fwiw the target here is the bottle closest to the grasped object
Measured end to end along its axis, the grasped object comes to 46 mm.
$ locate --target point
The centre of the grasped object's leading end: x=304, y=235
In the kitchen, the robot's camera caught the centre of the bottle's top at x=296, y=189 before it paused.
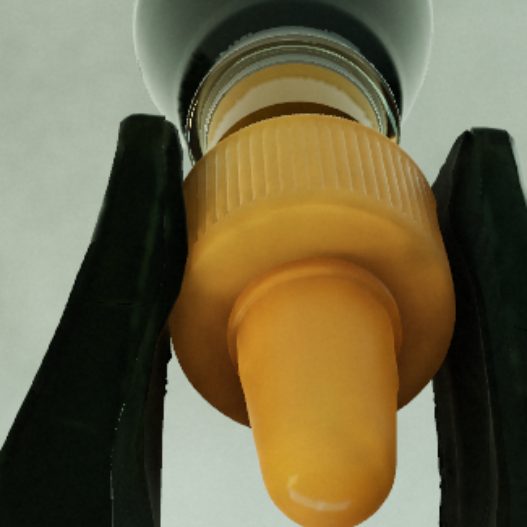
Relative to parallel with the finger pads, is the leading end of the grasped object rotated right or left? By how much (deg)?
1° left

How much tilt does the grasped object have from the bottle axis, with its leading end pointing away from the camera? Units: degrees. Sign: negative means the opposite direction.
-2

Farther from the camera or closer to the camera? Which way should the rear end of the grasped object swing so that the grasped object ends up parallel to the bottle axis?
Closer

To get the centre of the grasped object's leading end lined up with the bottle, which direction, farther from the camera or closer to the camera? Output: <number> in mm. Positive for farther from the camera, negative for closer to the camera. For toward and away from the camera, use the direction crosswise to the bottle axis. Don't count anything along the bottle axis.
4.1

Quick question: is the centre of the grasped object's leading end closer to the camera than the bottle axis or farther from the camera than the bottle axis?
Closer

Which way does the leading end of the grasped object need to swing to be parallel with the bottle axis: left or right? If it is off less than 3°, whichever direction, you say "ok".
ok
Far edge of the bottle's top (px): x=304, y=272
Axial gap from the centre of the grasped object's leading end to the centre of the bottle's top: 21.4 mm
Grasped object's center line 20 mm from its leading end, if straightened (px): x=312, y=325
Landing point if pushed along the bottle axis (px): x=297, y=161
